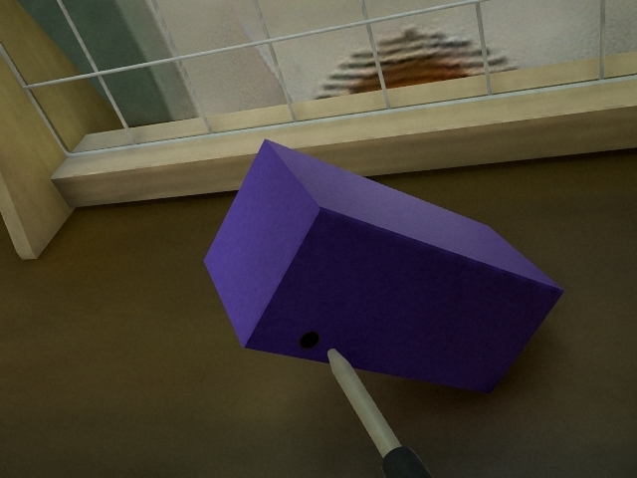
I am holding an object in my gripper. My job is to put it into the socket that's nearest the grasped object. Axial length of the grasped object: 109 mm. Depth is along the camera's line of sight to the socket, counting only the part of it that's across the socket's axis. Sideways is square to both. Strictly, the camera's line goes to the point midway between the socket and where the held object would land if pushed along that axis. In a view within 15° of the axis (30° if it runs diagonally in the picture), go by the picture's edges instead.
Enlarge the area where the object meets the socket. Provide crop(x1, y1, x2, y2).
crop(240, 250, 410, 420)
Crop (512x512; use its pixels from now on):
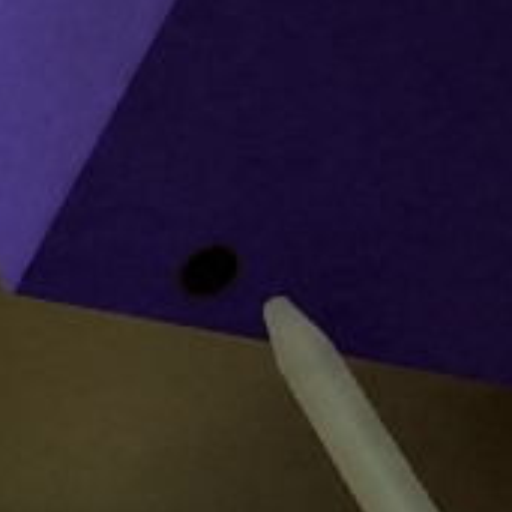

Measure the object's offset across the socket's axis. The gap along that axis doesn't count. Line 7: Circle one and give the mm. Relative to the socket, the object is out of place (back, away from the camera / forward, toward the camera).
Forward, toward the camera, 2 mm

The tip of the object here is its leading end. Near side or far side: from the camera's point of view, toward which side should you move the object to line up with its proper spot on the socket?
Far side

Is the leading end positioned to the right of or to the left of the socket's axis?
right

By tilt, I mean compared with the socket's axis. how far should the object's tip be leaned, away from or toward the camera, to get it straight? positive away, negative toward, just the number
+2°

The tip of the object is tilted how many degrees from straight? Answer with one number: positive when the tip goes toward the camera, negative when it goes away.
+2°

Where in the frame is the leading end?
[275, 307]

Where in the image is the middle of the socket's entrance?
[209, 271]

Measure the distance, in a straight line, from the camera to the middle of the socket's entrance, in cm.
17.9 cm

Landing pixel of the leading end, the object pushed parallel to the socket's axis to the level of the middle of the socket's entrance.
[233, 238]
